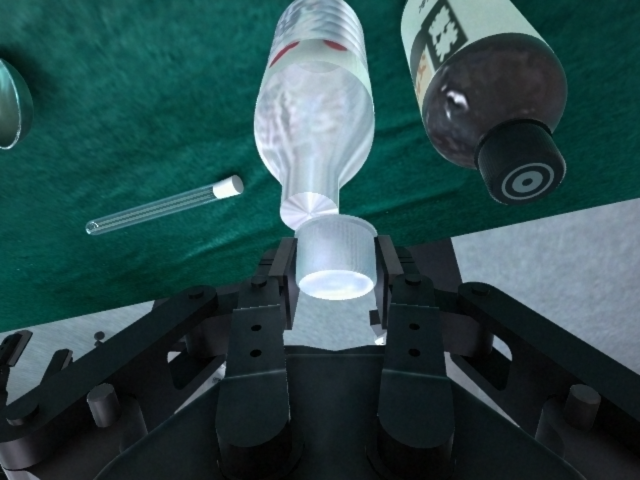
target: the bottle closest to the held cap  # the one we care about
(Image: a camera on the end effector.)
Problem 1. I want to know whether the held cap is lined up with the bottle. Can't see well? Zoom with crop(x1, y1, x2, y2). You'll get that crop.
crop(250, 150, 420, 320)
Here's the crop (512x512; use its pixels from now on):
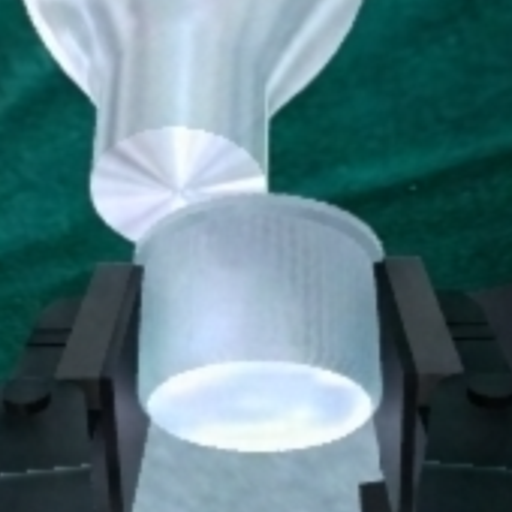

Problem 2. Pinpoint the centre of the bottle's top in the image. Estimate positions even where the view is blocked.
(178, 193)

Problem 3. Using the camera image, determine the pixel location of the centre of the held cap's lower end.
(258, 263)

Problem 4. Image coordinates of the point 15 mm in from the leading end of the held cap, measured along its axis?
(258, 360)

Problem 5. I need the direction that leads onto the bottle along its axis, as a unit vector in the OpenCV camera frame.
[0.02, -0.77, 0.64]

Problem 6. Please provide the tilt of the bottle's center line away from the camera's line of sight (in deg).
47

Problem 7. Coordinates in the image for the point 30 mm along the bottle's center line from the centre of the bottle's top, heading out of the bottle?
(169, 361)

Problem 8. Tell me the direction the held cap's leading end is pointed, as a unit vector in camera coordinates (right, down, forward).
[0.02, -0.86, 0.51]

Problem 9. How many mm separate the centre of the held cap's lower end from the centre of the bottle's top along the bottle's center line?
13.5 mm

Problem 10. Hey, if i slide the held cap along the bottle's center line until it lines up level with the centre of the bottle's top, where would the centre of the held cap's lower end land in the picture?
(257, 193)

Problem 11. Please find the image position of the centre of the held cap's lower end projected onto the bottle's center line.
(175, 264)

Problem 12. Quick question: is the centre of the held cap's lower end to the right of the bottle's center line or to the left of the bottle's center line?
right

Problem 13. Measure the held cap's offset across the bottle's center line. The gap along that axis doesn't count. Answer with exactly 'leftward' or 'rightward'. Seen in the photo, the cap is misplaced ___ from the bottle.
rightward

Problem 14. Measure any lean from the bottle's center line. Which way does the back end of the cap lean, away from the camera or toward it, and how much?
Away from the camera, 9 degrees.

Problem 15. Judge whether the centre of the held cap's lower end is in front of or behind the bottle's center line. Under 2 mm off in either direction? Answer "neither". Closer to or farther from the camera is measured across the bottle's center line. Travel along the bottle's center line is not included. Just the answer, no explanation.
neither
